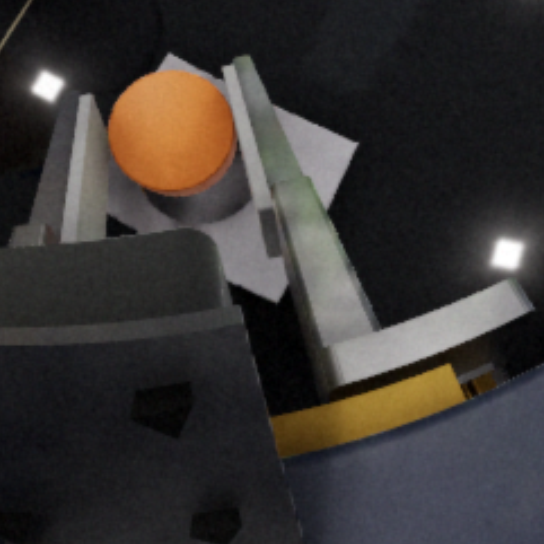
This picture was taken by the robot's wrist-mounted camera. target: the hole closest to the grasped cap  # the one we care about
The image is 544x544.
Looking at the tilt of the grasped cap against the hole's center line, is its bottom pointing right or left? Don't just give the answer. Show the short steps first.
Bottom at (178, 140)
10 mm back along its center line: (173, 134)
If it were straight, that would be at (176, 131)
The difference has a component of 2.5 px left
At about 3.84 px/mm, that's 2.5 / 3.84 = 0.7 mm
Its upper end leans asin(0.7 / 10) = 4° that way, so its bottom points right
Answer: Right
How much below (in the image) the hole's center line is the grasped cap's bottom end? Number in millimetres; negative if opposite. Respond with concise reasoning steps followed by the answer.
Bottom at (178, 140), hole at (199, 162)
Gap along the axis ≈ 5.6 mm
Pushed straight in, it lands at (179, 144)
Its miss has a component of 18.5 px up in the image
Scale that way ≈ 3.31 px/mm
Offset = 18.5 / 3.31 = 5.6 mm
Answer: -5.6
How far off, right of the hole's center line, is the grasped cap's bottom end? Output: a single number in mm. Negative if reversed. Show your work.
Bottom at (178, 140), hole at (199, 162)
Gap along the axis ≈ 5.6 mm
Pushed straight in, it lands at (179, 144)
Its miss has a component of 20.0 px left
Scale that way ≈ 3.52 px/mm
Offset = 20.0 / 3.52 = 5.7 mm
Answer: -5.7
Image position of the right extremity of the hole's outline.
(263, 160)
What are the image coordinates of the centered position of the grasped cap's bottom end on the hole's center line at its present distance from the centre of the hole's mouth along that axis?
(199, 159)
